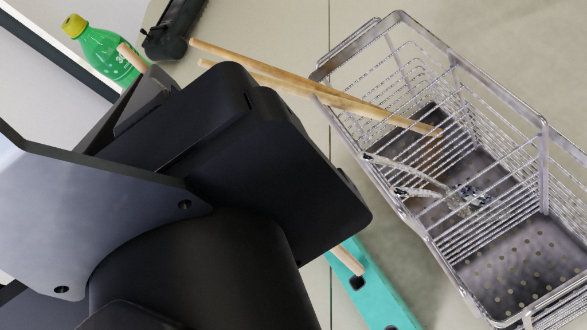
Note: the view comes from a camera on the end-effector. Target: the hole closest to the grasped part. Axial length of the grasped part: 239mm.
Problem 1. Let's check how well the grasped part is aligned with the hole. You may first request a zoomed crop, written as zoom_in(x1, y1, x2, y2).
zoom_in(320, 230, 420, 330)
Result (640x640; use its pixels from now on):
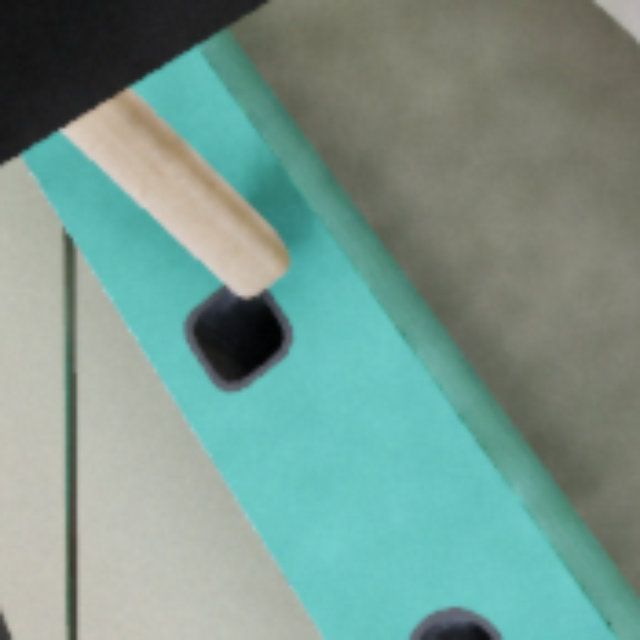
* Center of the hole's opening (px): (238, 333)
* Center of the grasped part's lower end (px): (255, 261)
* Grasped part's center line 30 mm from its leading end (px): (147, 159)
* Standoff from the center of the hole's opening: 2 mm
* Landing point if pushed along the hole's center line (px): (261, 265)
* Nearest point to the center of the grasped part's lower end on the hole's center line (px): (232, 329)
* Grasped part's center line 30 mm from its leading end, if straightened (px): (163, 196)

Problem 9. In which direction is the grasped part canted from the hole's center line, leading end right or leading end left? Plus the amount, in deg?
Right, 4°

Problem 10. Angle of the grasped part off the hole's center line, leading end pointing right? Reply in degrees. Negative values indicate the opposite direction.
4

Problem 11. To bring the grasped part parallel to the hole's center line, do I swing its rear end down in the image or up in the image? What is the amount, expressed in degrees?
Down, 9°

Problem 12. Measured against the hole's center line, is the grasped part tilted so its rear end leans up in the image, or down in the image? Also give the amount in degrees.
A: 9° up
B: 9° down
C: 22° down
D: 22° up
A

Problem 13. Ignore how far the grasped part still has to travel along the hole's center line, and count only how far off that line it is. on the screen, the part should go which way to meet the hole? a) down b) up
a
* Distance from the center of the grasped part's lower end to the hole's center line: 9 mm
